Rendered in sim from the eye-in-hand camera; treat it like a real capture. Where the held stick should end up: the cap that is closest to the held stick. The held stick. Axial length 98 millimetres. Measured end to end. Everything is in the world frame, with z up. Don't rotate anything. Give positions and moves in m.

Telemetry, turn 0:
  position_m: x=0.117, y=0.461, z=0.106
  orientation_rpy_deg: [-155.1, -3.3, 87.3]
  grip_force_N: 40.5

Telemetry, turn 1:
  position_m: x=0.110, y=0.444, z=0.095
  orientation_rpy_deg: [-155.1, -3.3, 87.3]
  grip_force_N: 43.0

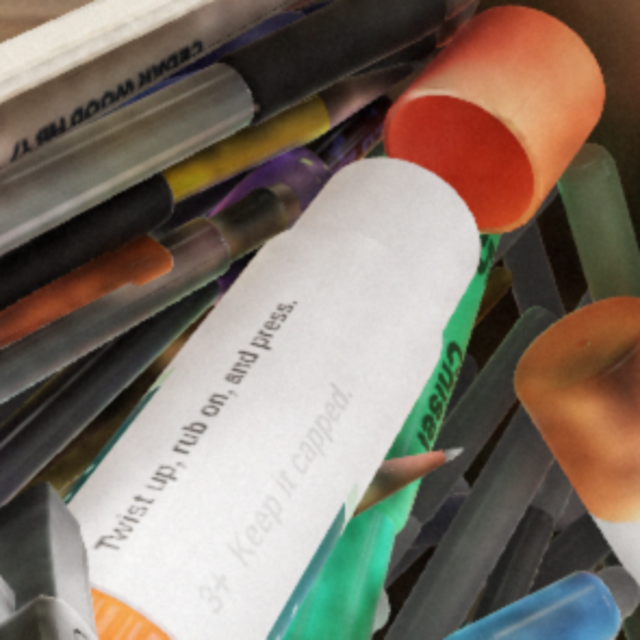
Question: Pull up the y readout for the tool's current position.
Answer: 0.444
